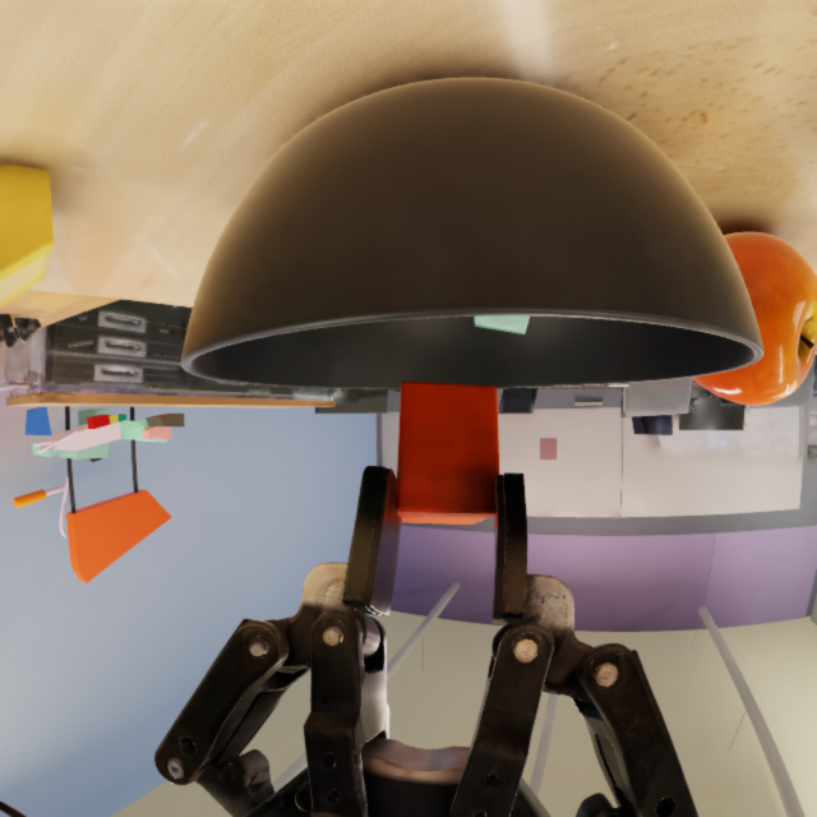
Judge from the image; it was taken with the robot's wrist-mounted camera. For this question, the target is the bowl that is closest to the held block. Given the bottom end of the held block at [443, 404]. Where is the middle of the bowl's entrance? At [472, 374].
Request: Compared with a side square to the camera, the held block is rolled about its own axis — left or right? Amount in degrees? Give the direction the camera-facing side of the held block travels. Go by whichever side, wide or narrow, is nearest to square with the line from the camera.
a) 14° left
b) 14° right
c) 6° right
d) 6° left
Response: c
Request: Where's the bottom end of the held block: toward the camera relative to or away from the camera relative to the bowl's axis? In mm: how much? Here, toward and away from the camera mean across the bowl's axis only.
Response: Hard to tell from this view: probably between 0 mm and 18 mm away. I'd look again from closer, or from another side.
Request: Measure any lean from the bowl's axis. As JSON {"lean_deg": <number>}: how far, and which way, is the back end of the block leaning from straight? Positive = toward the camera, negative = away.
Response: {"lean_deg": 20}
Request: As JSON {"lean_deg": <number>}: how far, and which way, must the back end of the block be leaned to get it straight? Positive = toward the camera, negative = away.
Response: {"lean_deg": -20}
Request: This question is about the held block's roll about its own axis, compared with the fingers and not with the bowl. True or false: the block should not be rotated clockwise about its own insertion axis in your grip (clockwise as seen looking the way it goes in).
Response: True
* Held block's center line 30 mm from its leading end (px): [440, 497]
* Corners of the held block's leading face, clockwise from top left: [401, 379], [497, 385], [474, 424], [399, 420]
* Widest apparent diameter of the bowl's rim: 558 px
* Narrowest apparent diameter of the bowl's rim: 73 px
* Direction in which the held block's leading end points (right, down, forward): [0.04, -0.94, 0.35]
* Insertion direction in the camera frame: [-0.01, -1.00, 0.01]
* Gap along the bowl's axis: 9 mm
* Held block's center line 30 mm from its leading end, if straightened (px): [443, 496]
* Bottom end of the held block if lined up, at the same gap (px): [472, 404]
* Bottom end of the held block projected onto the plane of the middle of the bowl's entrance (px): [442, 375]
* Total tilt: 20°
